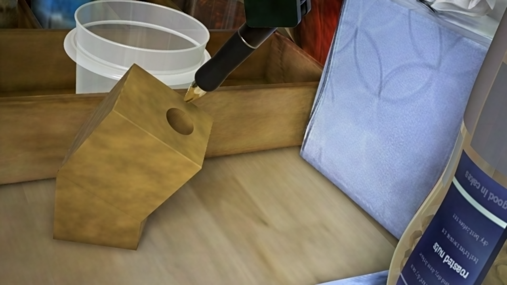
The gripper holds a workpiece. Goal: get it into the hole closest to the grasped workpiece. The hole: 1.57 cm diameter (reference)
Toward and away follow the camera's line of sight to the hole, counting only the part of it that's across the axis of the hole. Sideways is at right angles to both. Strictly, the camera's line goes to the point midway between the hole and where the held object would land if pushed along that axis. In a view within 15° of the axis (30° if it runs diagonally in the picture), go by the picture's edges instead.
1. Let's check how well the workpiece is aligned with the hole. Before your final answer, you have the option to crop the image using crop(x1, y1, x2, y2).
crop(120, 0, 270, 150)
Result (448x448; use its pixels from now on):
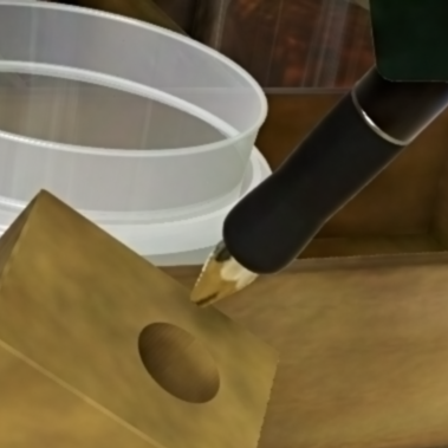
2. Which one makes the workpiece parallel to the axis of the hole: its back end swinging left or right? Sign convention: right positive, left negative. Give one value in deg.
-0.1
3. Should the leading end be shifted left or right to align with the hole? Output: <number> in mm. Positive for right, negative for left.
4.9
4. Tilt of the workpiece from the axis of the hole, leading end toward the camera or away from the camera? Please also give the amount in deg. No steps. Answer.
0.3° toward
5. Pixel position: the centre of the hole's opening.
x=179, y=362
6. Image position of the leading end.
x=196, y=301
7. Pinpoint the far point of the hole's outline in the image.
x=199, y=341
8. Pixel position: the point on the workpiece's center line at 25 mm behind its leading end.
x=292, y=203
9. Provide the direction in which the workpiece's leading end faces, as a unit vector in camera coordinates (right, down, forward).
[-0.64, 0.54, 0.55]
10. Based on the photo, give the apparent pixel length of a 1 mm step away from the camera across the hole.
3.8
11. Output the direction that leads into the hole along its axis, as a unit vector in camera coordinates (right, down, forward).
[-0.63, 0.54, 0.55]
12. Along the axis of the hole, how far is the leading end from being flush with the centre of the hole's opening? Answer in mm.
11.0 mm
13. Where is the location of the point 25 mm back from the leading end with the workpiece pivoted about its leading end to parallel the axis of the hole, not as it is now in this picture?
x=292, y=204
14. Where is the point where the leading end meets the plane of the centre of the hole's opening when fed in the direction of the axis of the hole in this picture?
x=157, y=340
